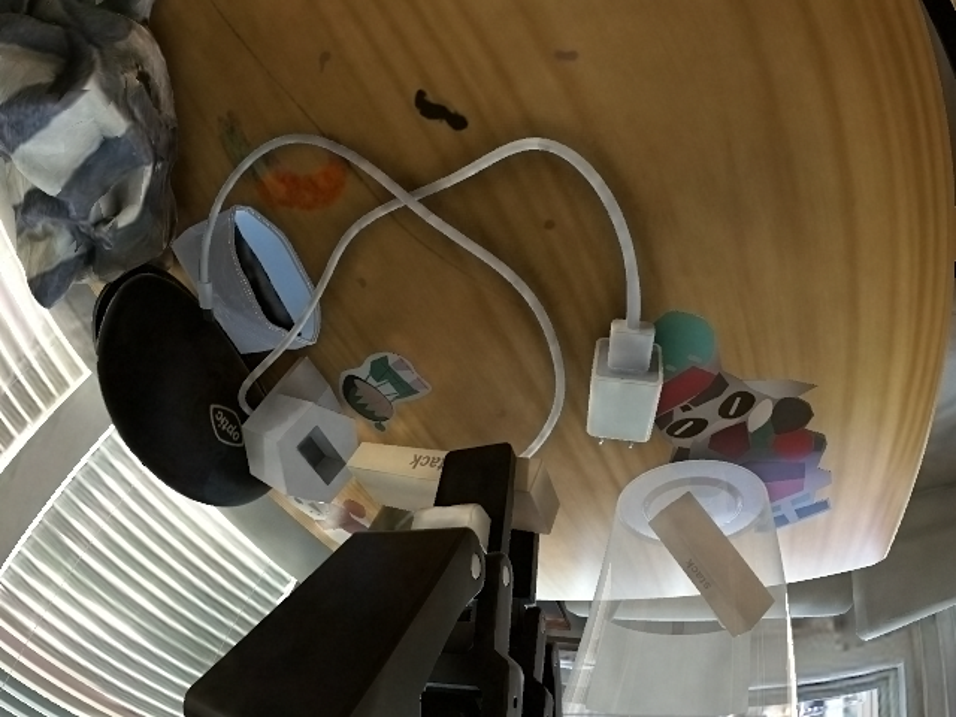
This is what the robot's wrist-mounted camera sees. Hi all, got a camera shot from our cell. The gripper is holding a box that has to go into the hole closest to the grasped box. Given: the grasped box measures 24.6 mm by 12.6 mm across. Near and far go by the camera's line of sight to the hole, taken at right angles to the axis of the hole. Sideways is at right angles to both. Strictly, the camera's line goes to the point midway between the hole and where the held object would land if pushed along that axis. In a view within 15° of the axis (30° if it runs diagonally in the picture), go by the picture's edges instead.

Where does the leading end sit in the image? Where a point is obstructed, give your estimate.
(369, 473)
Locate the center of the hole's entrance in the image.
(322, 456)
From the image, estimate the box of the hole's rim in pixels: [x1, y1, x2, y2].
[295, 424, 346, 486]
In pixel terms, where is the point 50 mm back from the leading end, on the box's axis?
(476, 490)
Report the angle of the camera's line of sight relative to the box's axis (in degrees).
46 deg
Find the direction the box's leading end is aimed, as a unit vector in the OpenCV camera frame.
[-0.86, 0.04, 0.52]
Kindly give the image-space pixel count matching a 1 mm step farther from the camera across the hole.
1.8
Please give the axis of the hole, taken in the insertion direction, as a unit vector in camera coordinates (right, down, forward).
[-0.80, -0.06, 0.59]
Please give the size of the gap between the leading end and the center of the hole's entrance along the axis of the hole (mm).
31 mm
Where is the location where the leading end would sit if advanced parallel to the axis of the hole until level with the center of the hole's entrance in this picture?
(325, 456)
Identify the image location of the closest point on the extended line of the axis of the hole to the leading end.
(365, 472)
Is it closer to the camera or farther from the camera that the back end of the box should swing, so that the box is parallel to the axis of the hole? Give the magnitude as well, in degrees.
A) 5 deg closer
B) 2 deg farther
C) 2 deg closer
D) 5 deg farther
C
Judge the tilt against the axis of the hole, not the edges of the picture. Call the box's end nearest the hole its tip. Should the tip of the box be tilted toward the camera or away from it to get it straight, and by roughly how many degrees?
Away from the camera, 2°
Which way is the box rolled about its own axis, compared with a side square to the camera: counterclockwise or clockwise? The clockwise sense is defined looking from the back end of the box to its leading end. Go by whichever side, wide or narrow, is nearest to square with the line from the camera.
clockwise
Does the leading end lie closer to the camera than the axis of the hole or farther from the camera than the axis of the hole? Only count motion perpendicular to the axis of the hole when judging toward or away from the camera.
farther
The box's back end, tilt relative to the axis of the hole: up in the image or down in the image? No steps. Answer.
up
